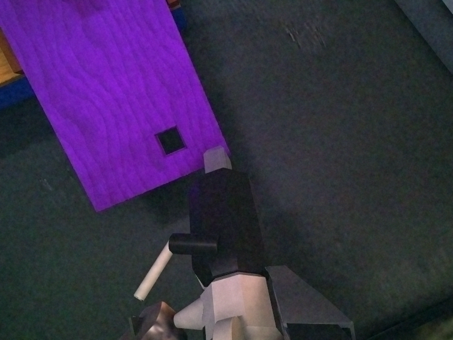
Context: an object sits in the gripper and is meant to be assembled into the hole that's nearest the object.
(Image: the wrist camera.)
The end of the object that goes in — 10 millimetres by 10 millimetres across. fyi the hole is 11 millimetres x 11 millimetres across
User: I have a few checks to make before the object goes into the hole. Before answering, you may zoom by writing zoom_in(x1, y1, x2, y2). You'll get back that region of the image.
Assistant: zoom_in(130, 50, 320, 240)
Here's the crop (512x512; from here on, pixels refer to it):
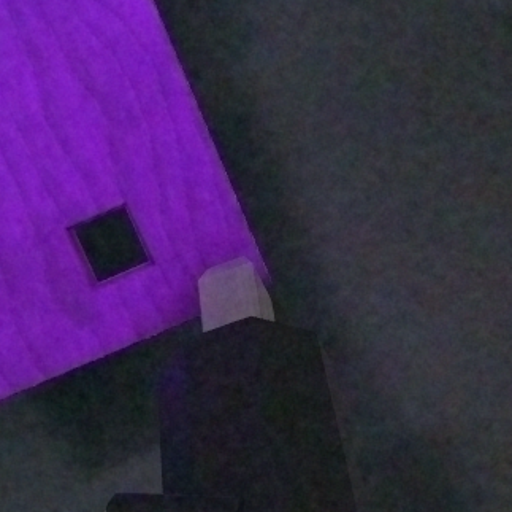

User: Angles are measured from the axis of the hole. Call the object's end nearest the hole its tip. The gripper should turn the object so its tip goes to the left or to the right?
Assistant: So the tip goes to the right.

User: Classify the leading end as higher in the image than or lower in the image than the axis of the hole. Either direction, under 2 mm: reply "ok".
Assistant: lower

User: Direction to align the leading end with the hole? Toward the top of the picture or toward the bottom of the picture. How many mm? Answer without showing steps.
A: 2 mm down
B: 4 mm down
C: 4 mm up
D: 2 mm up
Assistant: C

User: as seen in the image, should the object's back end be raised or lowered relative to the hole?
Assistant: it should be raised.

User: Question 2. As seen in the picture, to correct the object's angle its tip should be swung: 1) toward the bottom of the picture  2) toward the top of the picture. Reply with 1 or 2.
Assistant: 1
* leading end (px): (232,275)
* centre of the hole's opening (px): (108,246)
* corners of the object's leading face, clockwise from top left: (202,267), (245,251), (261,283), (219,298)
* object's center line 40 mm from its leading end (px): (259,462)
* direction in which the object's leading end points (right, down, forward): [-0.12, -0.71, 0.70]

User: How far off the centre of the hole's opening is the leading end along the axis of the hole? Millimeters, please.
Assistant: Unclear when looking along the axis: roughly 0 to 17 mm. A side view would settle it.
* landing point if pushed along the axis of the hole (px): (232,271)
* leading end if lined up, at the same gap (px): (103,250)
